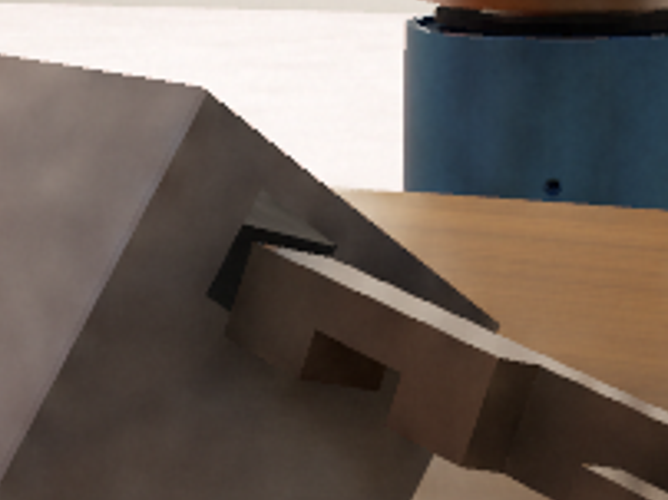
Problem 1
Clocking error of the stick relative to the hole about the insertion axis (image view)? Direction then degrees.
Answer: CCW 19 deg
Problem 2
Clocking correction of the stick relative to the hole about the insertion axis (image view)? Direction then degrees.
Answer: CW 19 deg
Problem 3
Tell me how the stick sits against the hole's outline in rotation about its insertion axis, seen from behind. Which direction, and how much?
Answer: Counterclockwise, 19 degrees
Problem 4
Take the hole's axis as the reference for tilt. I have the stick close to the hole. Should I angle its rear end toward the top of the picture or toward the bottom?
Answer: Top
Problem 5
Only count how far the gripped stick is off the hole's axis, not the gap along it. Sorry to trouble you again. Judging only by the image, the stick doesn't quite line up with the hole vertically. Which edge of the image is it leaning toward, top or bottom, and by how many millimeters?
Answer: Bottom, 2.2 mm
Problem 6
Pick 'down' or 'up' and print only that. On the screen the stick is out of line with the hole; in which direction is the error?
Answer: down
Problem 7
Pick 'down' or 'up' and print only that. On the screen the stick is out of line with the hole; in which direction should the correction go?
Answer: up
